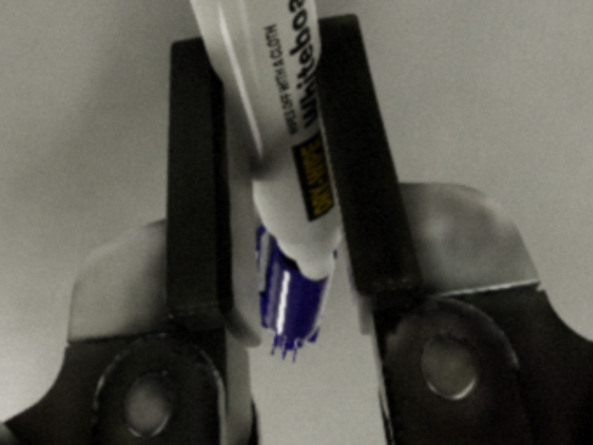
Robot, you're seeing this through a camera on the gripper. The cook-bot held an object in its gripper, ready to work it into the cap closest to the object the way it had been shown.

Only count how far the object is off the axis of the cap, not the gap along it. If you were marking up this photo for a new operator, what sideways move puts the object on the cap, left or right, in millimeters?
Left, 4.8 mm

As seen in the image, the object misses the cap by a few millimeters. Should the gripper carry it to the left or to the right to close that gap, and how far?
To the left, 4.8 mm

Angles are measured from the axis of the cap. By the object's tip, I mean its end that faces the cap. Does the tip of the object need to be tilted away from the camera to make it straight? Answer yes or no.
no

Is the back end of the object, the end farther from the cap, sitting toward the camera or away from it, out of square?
Toward the camera

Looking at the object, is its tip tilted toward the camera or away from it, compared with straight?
away

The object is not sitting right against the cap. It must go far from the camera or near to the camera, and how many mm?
Far from the camera, by 13.1 mm.

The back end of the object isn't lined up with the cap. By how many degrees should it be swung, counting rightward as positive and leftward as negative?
+12°
